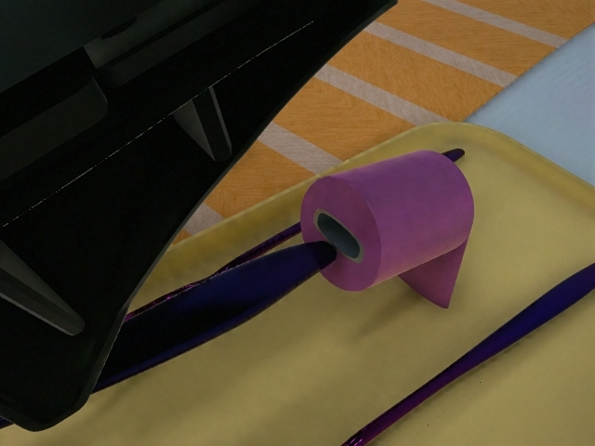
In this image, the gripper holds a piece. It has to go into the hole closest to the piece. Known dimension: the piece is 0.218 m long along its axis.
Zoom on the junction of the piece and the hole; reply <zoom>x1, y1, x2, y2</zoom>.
<zoom>150, 140, 420, 410</zoom>
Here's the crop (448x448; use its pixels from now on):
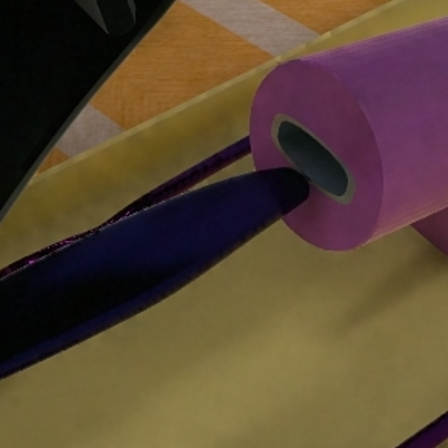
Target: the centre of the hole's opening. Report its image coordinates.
[311, 157]
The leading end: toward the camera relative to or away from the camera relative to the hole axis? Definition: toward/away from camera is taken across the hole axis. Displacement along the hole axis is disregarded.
Away
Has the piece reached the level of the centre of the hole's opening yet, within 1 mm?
Yes
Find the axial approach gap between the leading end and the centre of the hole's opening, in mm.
0 mm
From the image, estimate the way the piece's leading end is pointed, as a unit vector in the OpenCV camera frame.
[0.81, -0.36, 0.46]
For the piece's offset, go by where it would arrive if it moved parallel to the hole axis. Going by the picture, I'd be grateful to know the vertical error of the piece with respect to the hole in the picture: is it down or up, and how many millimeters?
Down, 3 mm
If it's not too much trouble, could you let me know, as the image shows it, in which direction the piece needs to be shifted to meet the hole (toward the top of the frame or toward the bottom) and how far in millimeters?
Toward the top of the frame, 3 mm
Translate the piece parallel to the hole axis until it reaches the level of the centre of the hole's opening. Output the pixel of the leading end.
[306, 177]
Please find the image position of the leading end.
[304, 178]
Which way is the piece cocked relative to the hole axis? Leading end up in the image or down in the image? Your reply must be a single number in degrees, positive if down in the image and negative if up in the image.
-4.8
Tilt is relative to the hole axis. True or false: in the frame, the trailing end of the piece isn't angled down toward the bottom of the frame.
False
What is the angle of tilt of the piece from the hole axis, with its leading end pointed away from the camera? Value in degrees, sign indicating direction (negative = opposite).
-8.3
